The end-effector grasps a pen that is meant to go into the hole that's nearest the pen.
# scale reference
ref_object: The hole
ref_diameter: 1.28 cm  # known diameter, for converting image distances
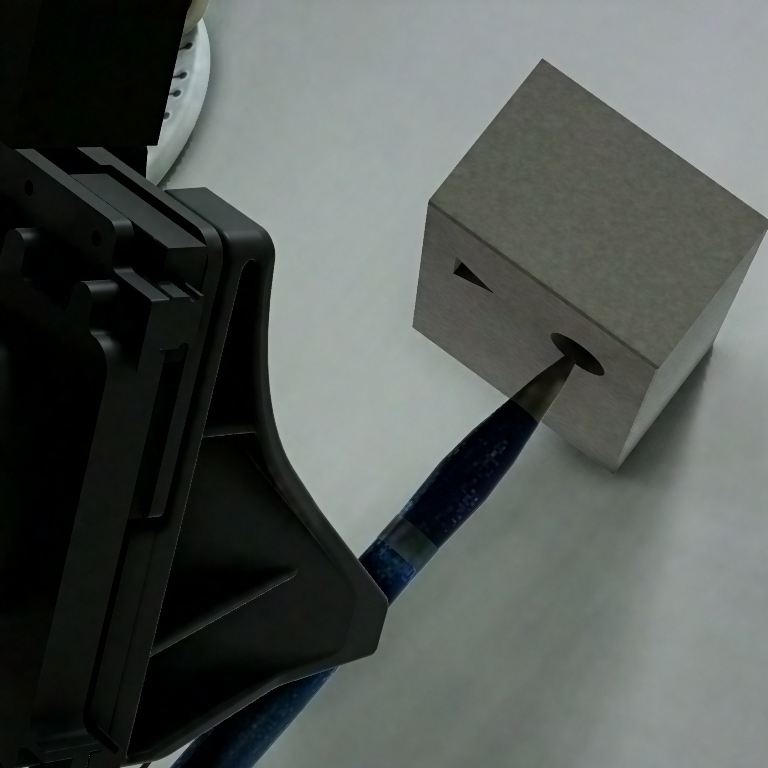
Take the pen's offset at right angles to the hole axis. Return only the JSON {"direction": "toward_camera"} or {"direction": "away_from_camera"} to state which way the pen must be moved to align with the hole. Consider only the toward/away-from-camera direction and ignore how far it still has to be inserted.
{"direction": "toward_camera"}

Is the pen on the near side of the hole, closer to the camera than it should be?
No

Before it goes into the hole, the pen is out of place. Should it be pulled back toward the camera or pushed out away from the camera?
Pulled back

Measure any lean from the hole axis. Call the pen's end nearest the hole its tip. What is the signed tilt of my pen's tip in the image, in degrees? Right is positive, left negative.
4°

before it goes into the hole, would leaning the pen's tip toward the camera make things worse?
yes
